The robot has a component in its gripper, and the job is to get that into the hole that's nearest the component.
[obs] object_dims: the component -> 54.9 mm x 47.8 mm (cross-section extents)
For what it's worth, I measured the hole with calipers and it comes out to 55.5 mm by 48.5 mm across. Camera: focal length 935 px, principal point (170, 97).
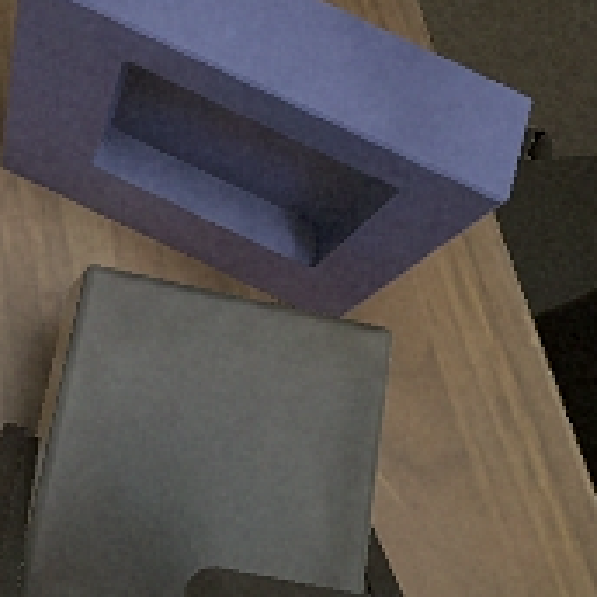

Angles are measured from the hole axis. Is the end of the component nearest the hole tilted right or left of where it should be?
left
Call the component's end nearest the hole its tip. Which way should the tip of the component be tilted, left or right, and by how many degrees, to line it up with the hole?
Right, 12 degrees
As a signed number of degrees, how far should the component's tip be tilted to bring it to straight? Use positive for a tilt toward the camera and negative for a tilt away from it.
-14°
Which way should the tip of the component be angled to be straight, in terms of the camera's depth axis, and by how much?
Away from the camera, 14°
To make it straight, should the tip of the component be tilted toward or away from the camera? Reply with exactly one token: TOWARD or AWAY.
AWAY
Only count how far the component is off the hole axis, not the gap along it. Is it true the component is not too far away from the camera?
No
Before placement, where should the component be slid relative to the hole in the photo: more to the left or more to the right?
It should be slid more to the left.
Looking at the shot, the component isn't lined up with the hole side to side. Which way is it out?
Right
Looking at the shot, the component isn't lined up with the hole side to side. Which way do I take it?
Left
